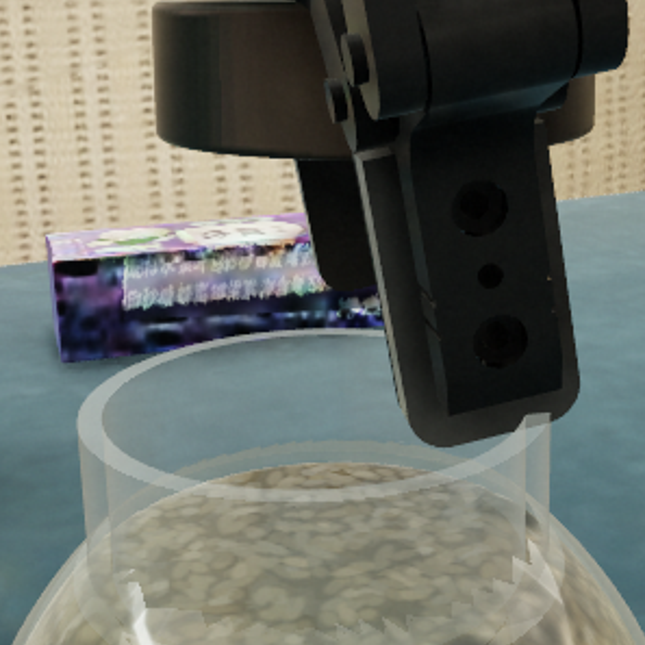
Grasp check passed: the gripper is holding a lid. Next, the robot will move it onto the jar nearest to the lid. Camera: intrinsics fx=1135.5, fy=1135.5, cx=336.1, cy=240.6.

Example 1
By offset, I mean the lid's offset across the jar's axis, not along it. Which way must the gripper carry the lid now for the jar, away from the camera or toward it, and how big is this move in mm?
Toward the camera, 33 mm.

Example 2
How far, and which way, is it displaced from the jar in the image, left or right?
9 mm right

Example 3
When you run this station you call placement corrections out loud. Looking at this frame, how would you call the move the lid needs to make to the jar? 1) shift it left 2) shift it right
1
